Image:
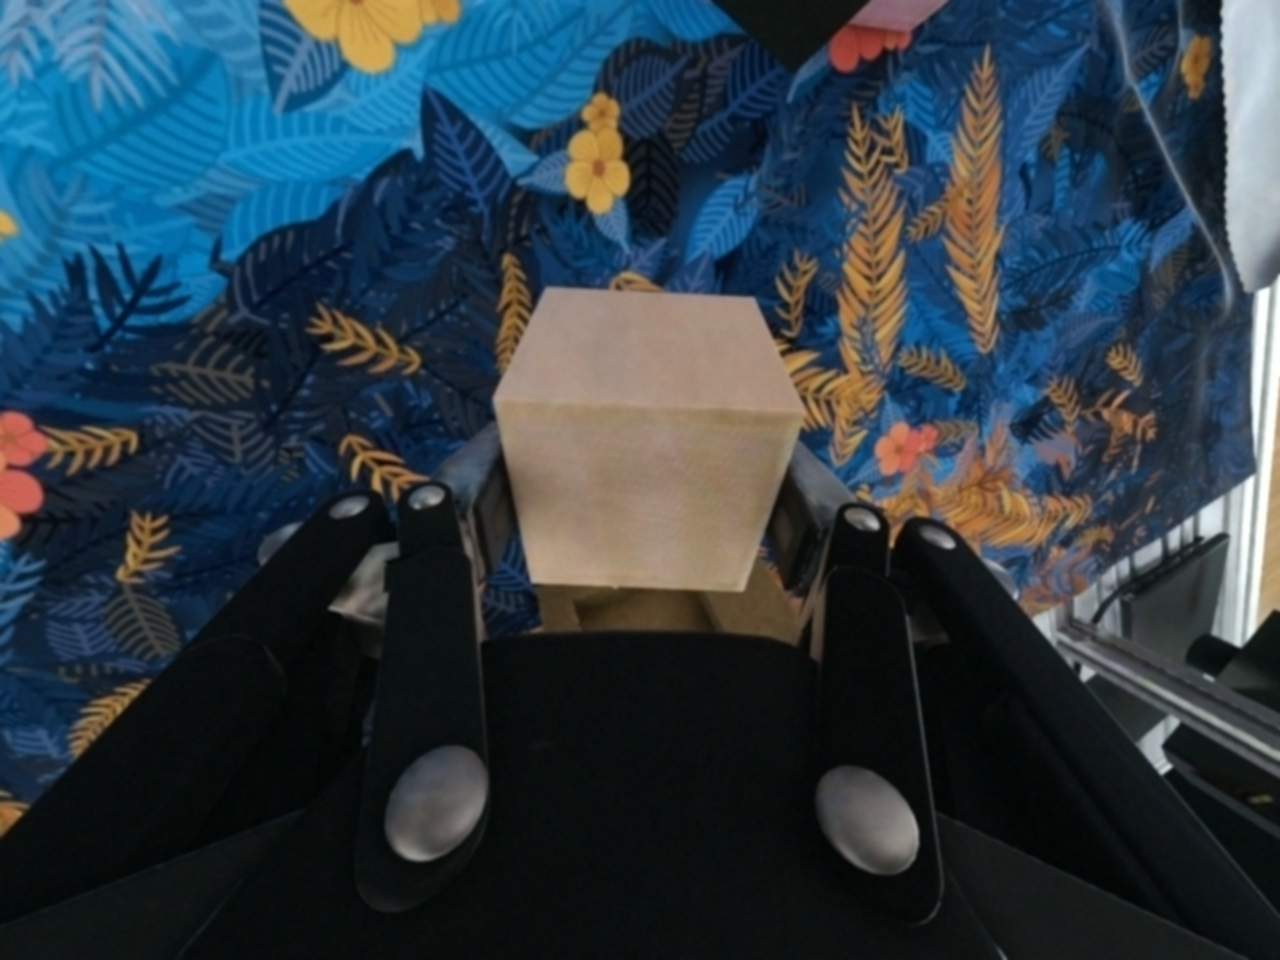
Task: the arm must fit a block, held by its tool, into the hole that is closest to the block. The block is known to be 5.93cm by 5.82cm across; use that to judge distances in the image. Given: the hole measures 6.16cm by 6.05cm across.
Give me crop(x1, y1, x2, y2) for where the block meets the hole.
crop(370, 180, 980, 790)
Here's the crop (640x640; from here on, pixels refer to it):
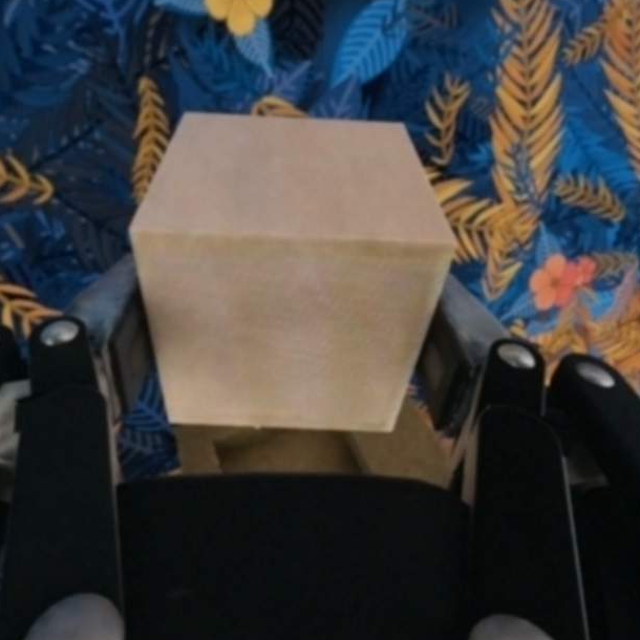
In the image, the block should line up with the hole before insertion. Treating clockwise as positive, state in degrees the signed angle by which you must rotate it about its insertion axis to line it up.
-20°
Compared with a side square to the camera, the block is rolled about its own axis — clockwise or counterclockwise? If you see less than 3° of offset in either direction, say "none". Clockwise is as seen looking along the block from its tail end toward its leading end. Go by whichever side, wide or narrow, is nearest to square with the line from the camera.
none
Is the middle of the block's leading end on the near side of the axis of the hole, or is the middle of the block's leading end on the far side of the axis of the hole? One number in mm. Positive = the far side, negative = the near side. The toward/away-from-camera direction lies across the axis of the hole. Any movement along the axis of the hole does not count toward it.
0.6
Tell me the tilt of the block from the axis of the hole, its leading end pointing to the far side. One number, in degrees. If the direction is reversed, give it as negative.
-1
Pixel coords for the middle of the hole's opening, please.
(296, 477)
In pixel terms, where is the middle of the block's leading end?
(282, 348)
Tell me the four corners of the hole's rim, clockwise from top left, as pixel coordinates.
(211, 442), (334, 401), (395, 517), (246, 576)
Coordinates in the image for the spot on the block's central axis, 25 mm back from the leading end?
(286, 285)
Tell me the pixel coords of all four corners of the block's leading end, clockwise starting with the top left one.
(200, 285), (367, 292), (392, 433), (168, 424)
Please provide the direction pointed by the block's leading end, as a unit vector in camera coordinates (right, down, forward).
[-0.04, 0.74, 0.68]
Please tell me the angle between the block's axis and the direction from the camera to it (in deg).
43
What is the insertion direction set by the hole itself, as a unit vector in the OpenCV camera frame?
[0.08, 0.72, 0.69]
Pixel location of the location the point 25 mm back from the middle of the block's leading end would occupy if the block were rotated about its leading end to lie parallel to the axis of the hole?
(275, 287)
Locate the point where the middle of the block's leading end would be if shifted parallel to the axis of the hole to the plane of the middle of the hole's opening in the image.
(297, 475)
